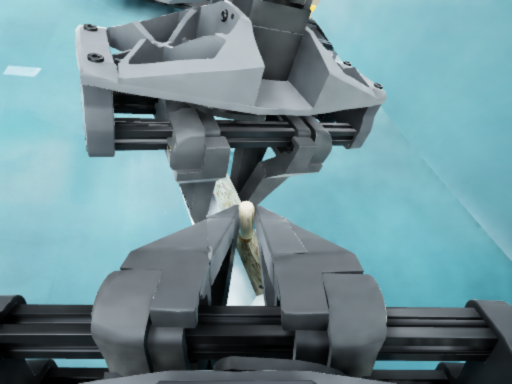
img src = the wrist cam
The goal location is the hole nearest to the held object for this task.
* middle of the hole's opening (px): (245, 237)
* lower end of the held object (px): (246, 235)
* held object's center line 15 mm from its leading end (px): (246, 217)
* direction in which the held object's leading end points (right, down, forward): [-0.02, 0.70, 0.71]
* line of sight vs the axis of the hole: 40.7°
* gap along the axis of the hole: 4.3 mm
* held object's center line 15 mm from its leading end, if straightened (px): (254, 217)
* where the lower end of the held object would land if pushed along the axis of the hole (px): (244, 239)
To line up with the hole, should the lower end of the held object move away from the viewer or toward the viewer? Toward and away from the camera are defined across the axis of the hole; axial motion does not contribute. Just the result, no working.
away
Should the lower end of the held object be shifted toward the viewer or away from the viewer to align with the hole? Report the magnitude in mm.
2.0 mm away
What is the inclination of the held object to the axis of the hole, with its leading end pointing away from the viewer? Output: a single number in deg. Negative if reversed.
6.7
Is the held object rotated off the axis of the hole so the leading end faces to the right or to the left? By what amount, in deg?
14.4° right
